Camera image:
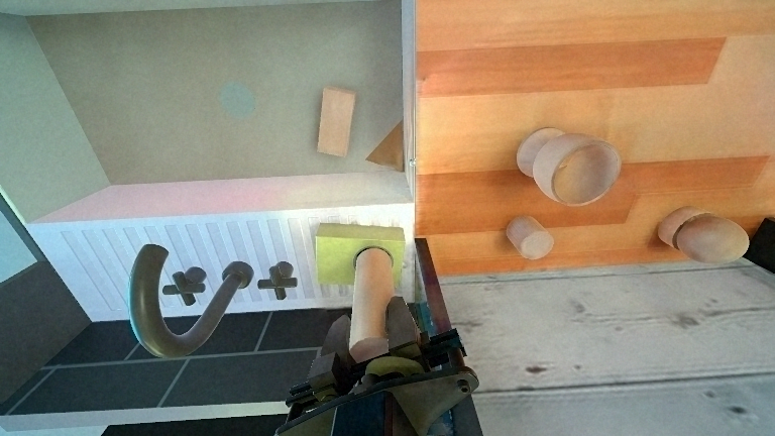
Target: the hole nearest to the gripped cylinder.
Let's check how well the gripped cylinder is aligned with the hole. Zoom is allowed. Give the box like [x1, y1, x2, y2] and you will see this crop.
[270, 180, 480, 390]
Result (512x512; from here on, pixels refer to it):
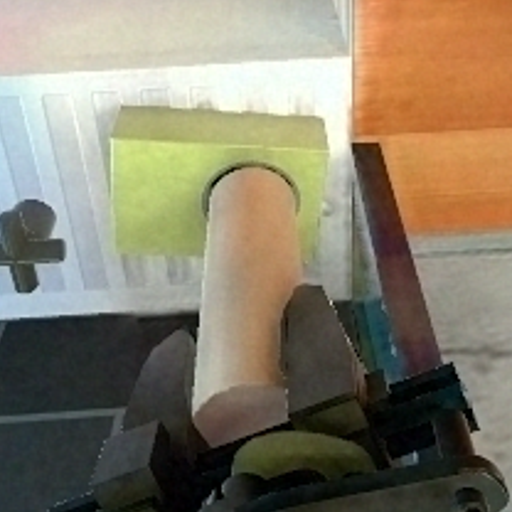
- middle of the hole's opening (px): [251, 202]
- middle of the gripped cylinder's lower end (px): [252, 203]
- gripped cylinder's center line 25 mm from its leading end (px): [252, 250]
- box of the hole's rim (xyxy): [205, 164, 296, 238]
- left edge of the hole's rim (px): [205, 203]
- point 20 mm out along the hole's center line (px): [251, 238]
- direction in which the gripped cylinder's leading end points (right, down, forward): [-0.05, -0.45, 0.89]
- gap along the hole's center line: 9.6 mm
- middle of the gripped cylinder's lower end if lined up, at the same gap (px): [251, 219]
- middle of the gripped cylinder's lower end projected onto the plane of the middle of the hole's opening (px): [252, 187]
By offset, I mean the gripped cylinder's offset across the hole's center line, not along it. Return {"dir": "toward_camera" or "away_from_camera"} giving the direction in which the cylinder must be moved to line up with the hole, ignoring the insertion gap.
{"dir": "away_from_camera"}
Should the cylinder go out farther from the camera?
Yes
